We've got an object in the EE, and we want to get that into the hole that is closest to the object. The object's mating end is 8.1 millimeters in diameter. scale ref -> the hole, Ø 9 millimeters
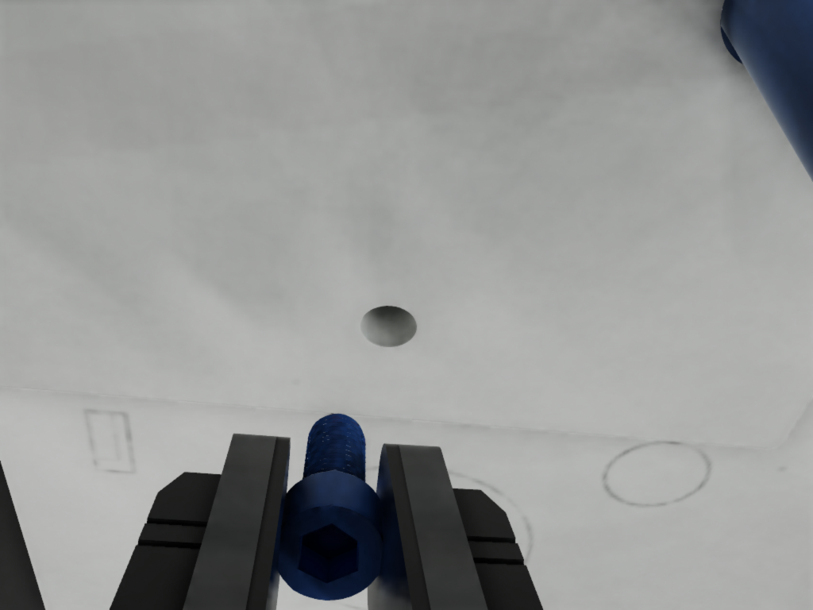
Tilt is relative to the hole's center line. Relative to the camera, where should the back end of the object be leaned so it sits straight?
Away from the camera
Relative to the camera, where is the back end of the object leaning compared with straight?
Toward the camera
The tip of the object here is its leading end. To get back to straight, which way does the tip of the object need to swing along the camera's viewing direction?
Toward the camera
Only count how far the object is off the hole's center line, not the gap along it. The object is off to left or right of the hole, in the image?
Left
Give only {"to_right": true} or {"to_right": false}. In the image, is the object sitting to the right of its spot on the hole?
{"to_right": false}
